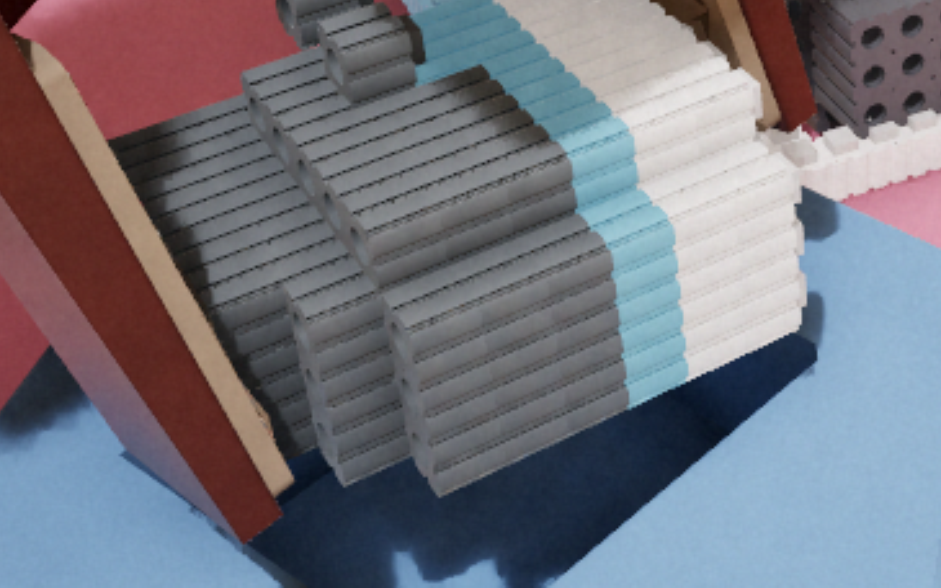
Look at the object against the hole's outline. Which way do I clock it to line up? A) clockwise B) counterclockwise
B

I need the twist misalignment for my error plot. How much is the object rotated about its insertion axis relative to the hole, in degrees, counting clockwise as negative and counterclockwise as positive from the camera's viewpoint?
-18°

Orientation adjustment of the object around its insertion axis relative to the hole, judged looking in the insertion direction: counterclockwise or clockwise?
counterclockwise

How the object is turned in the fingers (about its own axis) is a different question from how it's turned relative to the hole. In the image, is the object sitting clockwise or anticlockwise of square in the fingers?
clockwise

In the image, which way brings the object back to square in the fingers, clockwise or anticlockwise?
anticlockwise

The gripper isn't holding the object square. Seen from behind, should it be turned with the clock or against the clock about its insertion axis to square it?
It should be turned against the clock.

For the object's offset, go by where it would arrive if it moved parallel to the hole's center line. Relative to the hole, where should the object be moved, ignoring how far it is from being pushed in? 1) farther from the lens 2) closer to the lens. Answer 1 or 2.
2

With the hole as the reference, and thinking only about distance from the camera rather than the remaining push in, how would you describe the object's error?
Further from the camera than the target

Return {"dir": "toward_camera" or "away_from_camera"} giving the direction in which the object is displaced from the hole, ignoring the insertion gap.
{"dir": "away_from_camera"}
